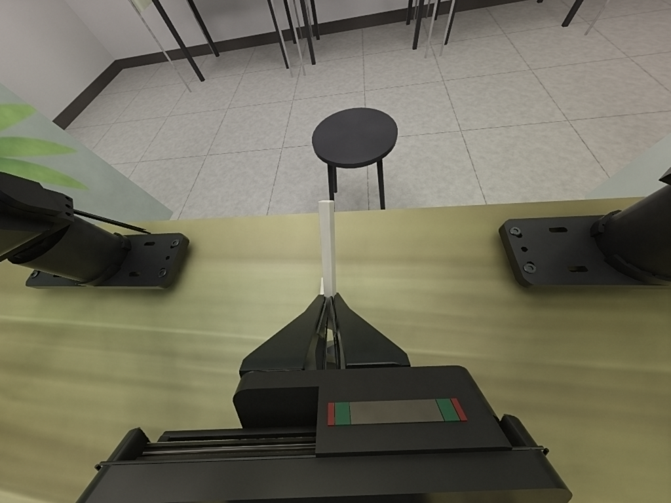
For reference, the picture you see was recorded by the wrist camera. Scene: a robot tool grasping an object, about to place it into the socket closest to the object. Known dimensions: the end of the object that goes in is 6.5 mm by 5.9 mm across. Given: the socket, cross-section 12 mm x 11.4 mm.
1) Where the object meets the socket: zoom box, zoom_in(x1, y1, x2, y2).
zoom_in(300, 300, 400, 400)
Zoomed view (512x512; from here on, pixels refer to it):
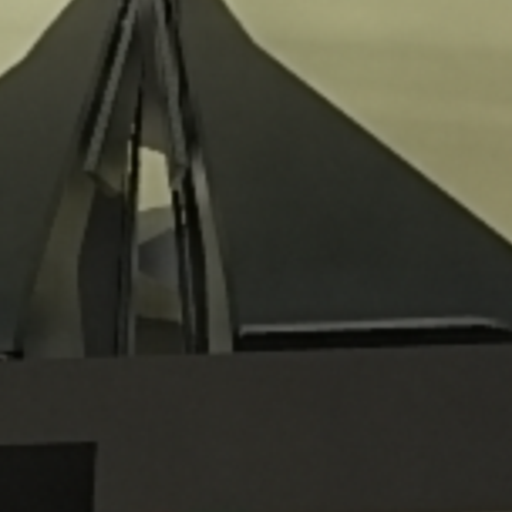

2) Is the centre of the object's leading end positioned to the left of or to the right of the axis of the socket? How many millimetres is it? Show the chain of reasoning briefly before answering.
Leading end at (162, 139), socket at (181, 256)
Gap along the axis ≈ 10.5 mm
Pushed straight in, it lands at (165, 212)
Its miss has a component of 14.1 px to the left
Scale that way ≈ 7.63 px/mm
Offset = 14.1 / 7.63 = 1.8 mm
Answer: Left, 1.8 mm

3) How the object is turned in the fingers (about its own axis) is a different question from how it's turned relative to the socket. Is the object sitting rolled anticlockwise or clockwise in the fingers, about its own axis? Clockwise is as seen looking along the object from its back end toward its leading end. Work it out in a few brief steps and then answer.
Across its leading end, its midline runs from (142, 132) to (182, 145)
Square in the fingers, that would run from (139, 139) to (185, 138)
So it's rolled about 28° clockwise
Answer: Clockwise

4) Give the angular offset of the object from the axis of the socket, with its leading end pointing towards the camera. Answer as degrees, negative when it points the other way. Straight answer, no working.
-13

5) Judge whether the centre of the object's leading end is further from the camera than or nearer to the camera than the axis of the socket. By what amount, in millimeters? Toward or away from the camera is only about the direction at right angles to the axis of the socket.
Further, 10.8 mm

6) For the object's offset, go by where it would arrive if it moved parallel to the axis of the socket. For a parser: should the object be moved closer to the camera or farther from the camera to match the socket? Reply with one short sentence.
It should be moved closer to the camera.

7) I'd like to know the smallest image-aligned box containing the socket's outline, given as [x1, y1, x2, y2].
[116, 221, 247, 296]

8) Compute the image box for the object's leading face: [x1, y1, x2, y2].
[131, 120, 192, 158]

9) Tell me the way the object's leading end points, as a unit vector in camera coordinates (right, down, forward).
[0.03, 0.94, 0.33]

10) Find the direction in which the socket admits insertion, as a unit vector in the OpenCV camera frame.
[0.04, 0.99, 0.10]

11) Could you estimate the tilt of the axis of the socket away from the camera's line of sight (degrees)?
59 deg

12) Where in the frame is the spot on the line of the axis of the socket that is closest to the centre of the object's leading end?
(178, 177)
